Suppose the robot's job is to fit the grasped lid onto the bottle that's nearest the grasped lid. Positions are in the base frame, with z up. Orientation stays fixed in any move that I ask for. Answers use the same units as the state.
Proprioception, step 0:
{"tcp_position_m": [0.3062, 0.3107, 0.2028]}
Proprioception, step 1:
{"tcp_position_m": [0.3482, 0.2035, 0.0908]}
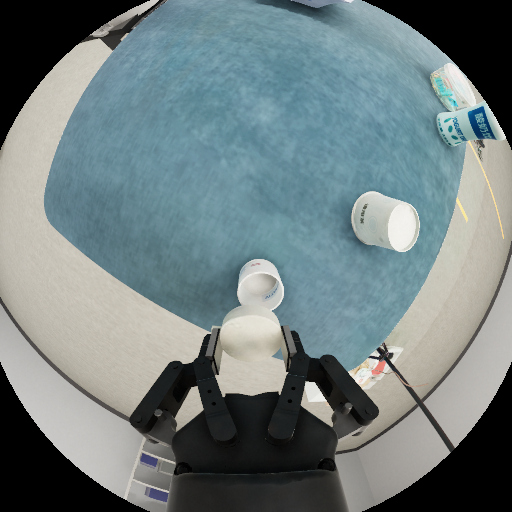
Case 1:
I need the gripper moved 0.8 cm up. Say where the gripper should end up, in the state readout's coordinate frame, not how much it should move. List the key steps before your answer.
Now at [0.3482, 0.2035, 0.0908]
Move by [0.0000, 0.0000, 0.0080]
x: 0.3482 + 0.0000 = 0.3482
y: 0.2035 + 0.0000 = 0.2035
z: 0.0908 + 0.0080 = 0.0988
Answer: [0.3482, 0.2035, 0.0988]
